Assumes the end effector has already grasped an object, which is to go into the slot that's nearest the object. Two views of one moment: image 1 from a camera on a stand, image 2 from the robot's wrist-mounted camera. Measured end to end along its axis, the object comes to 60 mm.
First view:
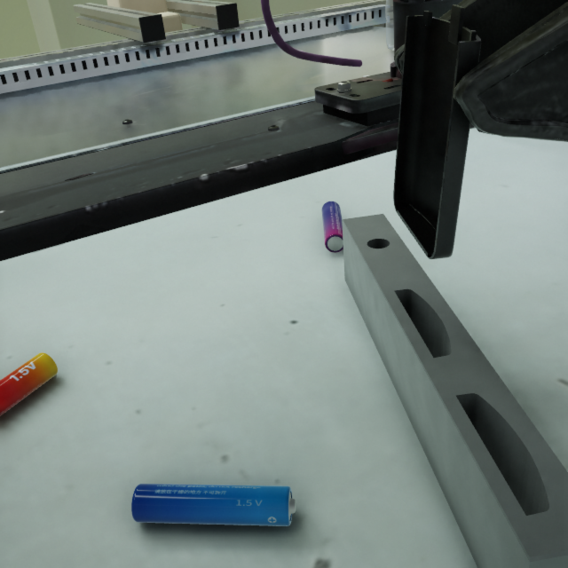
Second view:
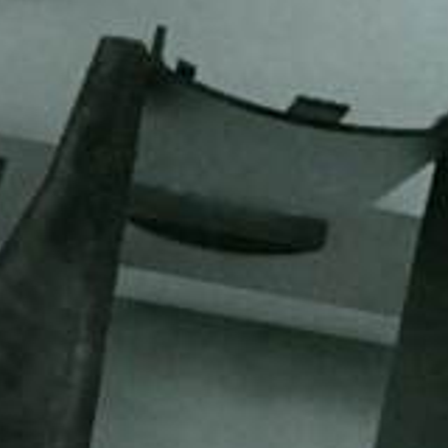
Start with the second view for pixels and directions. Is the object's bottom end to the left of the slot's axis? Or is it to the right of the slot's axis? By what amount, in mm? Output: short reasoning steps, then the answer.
Bottom at (251,180), slot at (215,224)
Gap along the axis ≈ 29.9 mm
Pushed straight in, it lands at (218,220)
Its miss has a component of 3.3 px right
Scale that way ≈ 5.79 px/mm
Offset = 3.3 / 5.79 = 0.6 mm
=> right, 0.6 mm
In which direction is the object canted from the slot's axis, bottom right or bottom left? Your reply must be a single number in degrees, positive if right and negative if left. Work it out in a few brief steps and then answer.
Bottom at (251,180)
50 mm back along its center line: (309,104)
If it were straight, that would be at (330,82)
The difference has a component of 20.4 px left
At about 8.3 px/mm, that's 20.4 / 8.3 = 2.5 mm
Its top leans asin(2.5 / 50) = 3° that way, so its bottom points right
=> 3
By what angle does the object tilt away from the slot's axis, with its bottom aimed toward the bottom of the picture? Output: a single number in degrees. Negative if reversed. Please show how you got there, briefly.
Bottom at (251,180)
50 mm back along its center line: (309,104)
If it were straight, that would be at (330,82)
The difference has a component of 22.7 px toward the bottom of the picture
At about 8.16 px/mm, that's 22.7 / 8.16 = 2.8 mm
Its top leans asin(2.8 / 50) = 3° that way, so its bottom points toward the top of the picture
=> -3
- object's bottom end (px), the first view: (424,232)
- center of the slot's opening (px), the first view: (425,319)
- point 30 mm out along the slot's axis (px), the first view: (428,232)
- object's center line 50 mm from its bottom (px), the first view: (444,51)
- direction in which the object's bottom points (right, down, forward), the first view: [0.02, 0.85, 0.52]
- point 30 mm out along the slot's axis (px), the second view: (247,184)
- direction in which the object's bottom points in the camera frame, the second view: [-0.18, 0.30, 0.94]
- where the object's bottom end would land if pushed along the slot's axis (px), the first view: (422,318)
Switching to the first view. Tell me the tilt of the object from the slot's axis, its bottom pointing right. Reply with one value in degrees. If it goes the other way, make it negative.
-4
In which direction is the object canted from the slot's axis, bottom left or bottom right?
left
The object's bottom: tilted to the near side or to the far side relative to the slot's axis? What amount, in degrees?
far side, 1°
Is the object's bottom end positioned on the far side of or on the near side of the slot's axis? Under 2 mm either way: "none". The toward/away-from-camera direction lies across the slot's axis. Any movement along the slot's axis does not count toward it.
none
